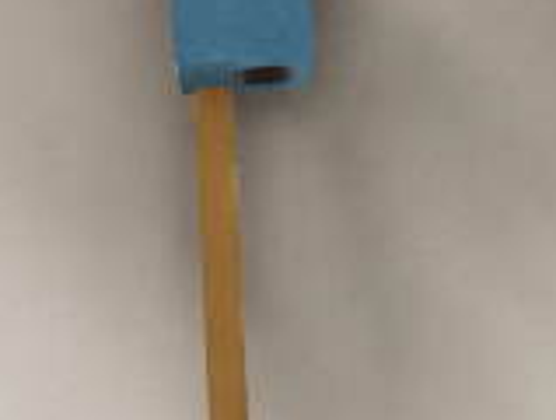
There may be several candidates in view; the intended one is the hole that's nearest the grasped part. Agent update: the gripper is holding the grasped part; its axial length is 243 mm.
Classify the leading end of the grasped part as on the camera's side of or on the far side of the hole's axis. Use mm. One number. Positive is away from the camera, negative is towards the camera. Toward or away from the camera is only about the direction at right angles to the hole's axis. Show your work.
Leading end at x=212, y=89, hole at x=263, y=76
Gap along the axis ≈ 1.0 mm
Pushed straight in, it lands at x=212, y=84
Its miss has a component of 5.1 px away from the camera
Scale that way ≈ 1.72 px/mm
Offset = 5.1 / 1.72 = 3.0 mm
So: +3.0

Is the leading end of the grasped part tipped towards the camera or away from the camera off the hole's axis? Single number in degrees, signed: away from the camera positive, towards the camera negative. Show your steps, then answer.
If it were straight, the grasped part would be seen about 72° from end-on
It's seen about 76° from end-on
Its back end leans 76 - 72 = 4° away from the camera, so its leading end points towards the camera
So: -4

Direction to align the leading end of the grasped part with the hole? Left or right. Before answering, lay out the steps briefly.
Leading end at x=212, y=89, hole at x=263, y=76
Gap along the axis ≈ 1.0 mm
Pushed straight in, it lands at x=212, y=84
Its miss has a component of 52.1 px left
Scale that way ≈ 5.61 px/mm
Offset = 52.1 / 5.61 = 9.3 mm
So: Right
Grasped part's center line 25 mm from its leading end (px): x=219, y=227
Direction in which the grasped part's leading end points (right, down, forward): [-0.05, -1.00, 0.00]
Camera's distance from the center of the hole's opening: 16.2 cm
